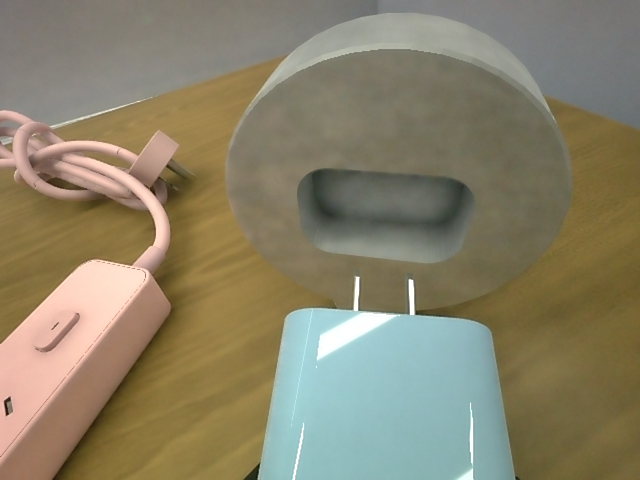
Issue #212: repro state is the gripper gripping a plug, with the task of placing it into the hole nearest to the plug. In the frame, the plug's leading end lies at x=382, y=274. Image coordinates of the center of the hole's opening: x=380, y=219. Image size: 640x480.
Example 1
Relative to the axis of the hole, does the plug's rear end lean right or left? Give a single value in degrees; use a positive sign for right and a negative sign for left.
5
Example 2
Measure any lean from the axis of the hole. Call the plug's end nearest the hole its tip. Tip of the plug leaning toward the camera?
Yes
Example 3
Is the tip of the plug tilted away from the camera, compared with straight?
No
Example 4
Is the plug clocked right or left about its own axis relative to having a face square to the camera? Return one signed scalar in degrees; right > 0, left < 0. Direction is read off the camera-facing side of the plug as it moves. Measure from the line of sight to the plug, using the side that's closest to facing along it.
4
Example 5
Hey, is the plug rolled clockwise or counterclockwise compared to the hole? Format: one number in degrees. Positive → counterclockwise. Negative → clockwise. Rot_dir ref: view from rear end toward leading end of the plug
-1
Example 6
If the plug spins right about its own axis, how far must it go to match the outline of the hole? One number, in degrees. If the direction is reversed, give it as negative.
-1
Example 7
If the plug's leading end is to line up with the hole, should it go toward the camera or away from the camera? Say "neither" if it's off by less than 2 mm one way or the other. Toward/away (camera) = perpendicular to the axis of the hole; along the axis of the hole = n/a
neither
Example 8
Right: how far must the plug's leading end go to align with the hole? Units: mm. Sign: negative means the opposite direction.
-2.3
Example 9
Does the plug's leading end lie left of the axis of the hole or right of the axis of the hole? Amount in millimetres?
right, 2.3 mm
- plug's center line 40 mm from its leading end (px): x=380, y=461
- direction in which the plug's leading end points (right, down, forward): [0.11, -0.82, 0.56]
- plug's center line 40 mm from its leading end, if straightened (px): x=364, y=452
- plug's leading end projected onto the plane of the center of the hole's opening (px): x=388, y=221
